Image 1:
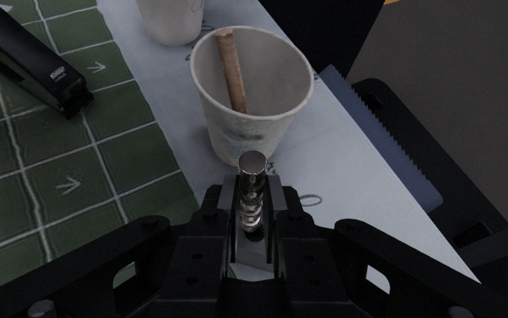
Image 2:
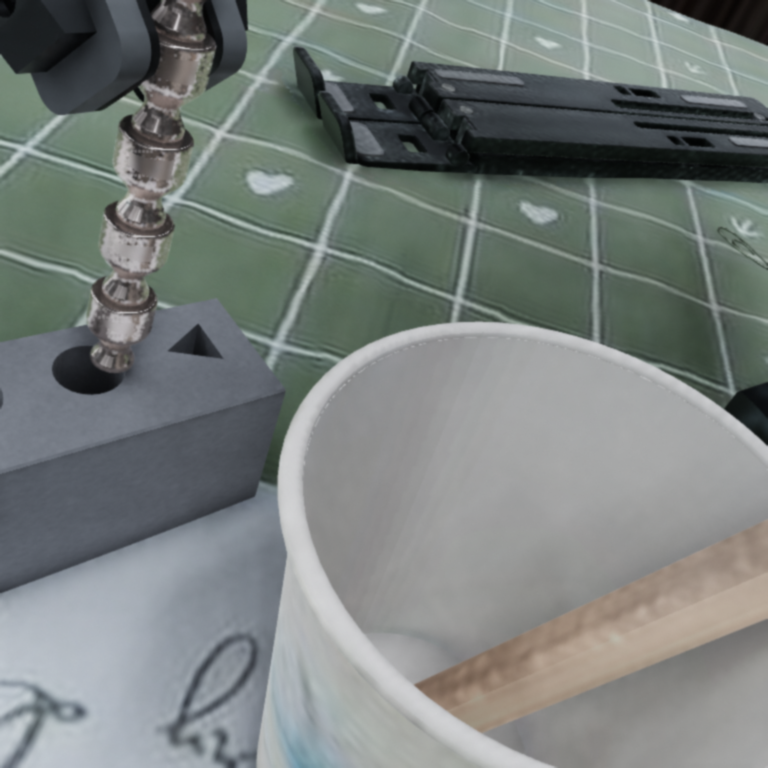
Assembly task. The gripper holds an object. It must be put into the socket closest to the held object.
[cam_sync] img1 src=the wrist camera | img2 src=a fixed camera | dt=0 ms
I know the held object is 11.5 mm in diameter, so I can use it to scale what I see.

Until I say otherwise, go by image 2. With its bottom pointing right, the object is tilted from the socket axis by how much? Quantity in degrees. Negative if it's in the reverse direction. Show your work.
Bottom at (111, 360)
50 mm back along its center line: (160, 115)
If it were straight, that would be at (134, 119)
The difference has a component of 26.4 px right
At about 6.94 px/mm, that's 26.4 / 6.94 = 3.8 mm
Its top leans asin(3.8 / 50) = 4° that way, so its bottom points left
=> -4
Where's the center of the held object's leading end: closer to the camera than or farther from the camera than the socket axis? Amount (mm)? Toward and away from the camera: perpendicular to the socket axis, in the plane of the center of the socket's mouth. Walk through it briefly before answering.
Image 2: bottom at (111, 360), socket at (89, 369)
Image 1: bottom at (250, 226), socket at (255, 231)
Let g be the gap along the axis, d the offset away from image 2's camera, and s the offset to the right in image 2
s ≈ 3.9 mm
In image 2 it looks 2.0 mm out along the axis: 0.71 g + 0.7 d - 0.01 s = 2.0
In image 1 it looks 1.6 mm out along the axis: 0.32 g - 0.9 d + 0.3 s = 1.6
Solving: g = 2.5 mm, d = 0.4 mm
=> farther, 0.4 mm
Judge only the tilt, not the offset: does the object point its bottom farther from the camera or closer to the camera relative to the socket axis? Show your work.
If it were straight, the object would be seen about 46° from end-on
It's seen about 50° from end-on
Its top leans 50 - 46 = 4° farther from the camera, so its bottom points closer to the camera
=> closer
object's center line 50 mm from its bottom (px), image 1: (251, 191)
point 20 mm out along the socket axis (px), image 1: (259, 220)
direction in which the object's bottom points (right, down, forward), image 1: [-0.02, 0.49, 0.87]
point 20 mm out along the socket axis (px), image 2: (94, 287)
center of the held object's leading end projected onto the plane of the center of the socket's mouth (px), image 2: (110, 369)
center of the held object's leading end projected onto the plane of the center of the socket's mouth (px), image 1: (249, 227)
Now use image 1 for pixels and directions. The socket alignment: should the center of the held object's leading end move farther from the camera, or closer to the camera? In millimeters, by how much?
closer, 0.9 mm
